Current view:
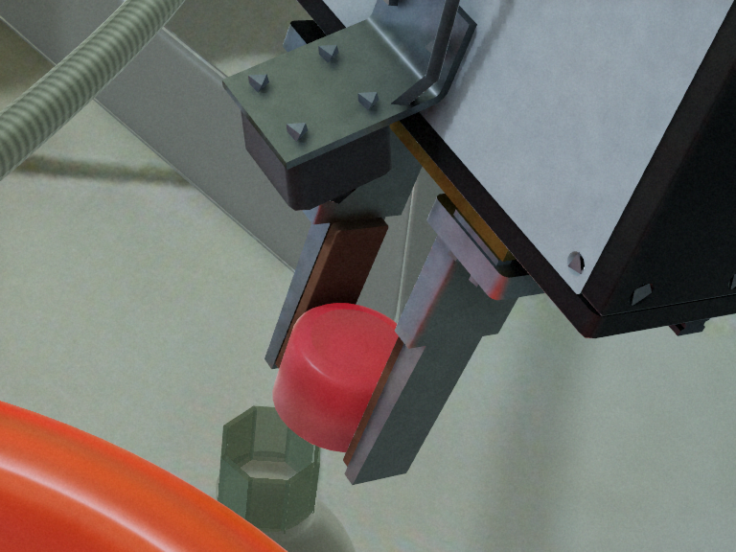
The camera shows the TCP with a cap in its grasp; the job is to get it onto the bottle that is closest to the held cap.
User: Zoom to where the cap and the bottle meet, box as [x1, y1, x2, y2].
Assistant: [120, 202, 470, 552]
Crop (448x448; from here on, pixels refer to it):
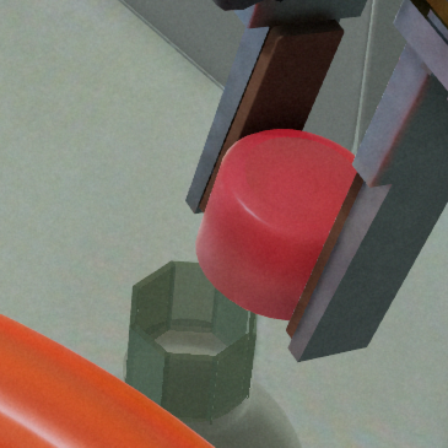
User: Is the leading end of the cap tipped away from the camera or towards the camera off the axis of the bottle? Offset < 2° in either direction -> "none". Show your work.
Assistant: Leading end at (273, 267)
20 mm back along its center line: (301, 191)
If it were straight, that would be at (282, 196)
The difference has a component of 8.3 px away from the camera
At about 3.97 px/mm, that's 8.3 / 3.97 = 2.1 mm
Its back end leans asin(2.1 / 20) = 6° that way, so its leading end points towards the camera
So: towards
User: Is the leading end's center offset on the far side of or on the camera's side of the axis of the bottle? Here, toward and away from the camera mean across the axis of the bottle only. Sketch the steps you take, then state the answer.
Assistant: Leading end at (273, 267), bottle at (194, 310)
Gap along the axis ≈ 9.4 mm
Pushed straight on, it lands at (269, 298)
Its miss has a component of 19.7 px away from the camera
Scale that way ≈ 4.0 px/mm
Offset = 19.7 / 4.0 = 4.9 mm
So: far side
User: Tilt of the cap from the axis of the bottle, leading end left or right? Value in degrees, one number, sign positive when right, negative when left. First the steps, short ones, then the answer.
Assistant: Leading end at (273, 267)
20 mm back along its center line: (301, 191)
If it were straight, that would be at (282, 196)
The difference has a component of 18.3 px right
At about 5.42 px/mm, that's 18.3 / 5.42 = 3.4 mm
Its back end leans asin(3.4 / 20) = 10° that way, so its leading end points left
So: -10
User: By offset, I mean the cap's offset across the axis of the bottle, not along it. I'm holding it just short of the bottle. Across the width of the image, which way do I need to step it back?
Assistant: To the left.
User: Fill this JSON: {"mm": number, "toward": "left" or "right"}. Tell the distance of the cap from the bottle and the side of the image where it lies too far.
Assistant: {"mm": 14.1, "toward": "right"}
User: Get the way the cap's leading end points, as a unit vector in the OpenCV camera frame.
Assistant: [-0.27, 0.75, 0.61]
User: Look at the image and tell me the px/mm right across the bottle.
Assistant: 5.2
